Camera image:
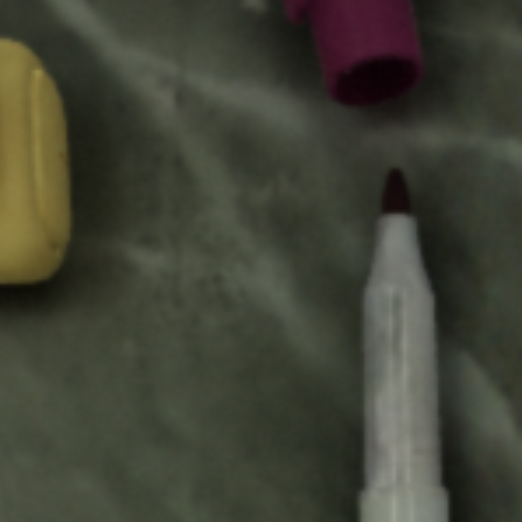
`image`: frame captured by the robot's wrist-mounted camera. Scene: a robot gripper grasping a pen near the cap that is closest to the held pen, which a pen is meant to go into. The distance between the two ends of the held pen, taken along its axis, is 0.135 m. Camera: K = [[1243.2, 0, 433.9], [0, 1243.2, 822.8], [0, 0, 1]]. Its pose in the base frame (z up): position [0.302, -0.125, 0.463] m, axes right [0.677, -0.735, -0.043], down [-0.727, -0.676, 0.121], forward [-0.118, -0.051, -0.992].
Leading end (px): x=395, y=168
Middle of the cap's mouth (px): x=376, y=81
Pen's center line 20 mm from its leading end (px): x=400, y=355
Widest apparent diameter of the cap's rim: 87 px
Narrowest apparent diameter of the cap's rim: 41 px
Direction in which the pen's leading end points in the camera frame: [-0.02, -1.00, -0.08]
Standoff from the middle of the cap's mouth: 0.8 cm
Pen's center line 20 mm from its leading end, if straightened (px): x=436, y=352
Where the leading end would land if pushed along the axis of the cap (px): x=377, y=89
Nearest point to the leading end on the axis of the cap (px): x=394, y=161
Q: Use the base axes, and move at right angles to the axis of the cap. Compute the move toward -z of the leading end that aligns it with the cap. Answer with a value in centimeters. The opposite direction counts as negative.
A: -0.2
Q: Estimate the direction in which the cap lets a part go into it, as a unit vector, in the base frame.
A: [0.57, 0.83, 0.00]
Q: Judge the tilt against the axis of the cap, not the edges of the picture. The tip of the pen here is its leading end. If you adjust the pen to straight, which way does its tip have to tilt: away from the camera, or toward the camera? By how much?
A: Toward the camera, 2.7 degrees
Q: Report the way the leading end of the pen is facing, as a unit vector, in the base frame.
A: [0.72, 0.70, -0.04]
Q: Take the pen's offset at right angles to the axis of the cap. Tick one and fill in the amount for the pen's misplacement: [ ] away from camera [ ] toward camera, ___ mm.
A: Away from camera, 2 mm
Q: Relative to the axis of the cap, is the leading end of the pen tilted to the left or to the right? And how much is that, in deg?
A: 11.5° right
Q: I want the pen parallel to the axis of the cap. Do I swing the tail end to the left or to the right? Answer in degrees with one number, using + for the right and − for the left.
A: 11.5
